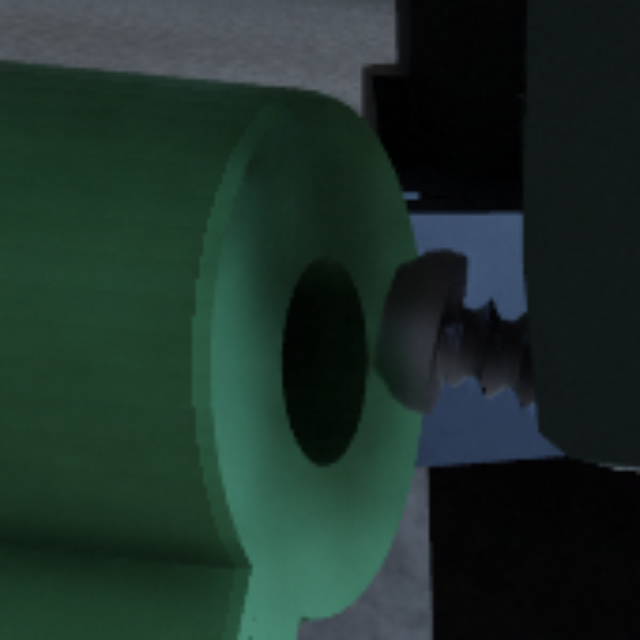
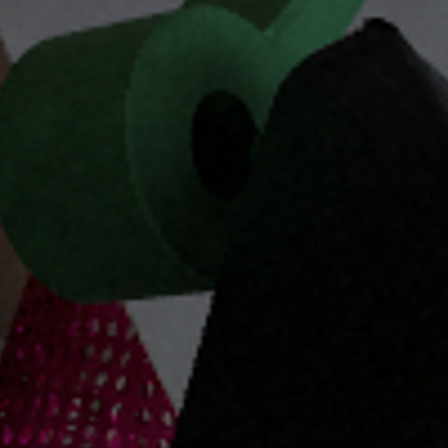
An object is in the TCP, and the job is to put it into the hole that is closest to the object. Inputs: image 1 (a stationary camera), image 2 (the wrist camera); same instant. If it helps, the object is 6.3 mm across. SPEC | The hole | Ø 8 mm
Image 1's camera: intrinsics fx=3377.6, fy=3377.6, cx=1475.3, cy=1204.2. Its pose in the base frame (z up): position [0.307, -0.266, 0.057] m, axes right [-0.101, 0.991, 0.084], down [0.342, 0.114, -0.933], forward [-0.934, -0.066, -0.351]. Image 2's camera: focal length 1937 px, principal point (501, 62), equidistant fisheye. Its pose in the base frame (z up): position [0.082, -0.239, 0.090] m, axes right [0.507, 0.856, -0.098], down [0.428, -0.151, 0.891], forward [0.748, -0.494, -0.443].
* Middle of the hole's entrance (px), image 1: (325, 362)
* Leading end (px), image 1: (387, 318)
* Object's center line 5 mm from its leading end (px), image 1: (518, 357)
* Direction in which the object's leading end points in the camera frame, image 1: [-0.94, -0.25, -0.22]
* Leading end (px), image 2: (272, 177)
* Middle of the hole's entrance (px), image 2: (226, 145)
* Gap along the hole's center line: 3.2 mm
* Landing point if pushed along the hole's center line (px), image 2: (236, 182)
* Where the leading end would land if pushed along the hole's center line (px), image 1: (305, 310)

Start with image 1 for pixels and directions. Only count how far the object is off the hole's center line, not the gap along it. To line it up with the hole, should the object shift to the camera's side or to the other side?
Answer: the other side

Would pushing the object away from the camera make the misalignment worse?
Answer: No

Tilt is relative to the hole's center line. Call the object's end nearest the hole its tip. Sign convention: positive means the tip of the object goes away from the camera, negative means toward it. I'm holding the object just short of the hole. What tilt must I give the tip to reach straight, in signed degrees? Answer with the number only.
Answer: 15

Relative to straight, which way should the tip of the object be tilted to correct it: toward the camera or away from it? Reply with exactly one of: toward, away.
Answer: away

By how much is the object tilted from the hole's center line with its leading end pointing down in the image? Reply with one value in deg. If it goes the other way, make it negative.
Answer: -11

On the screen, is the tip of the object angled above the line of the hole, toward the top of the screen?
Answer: Yes
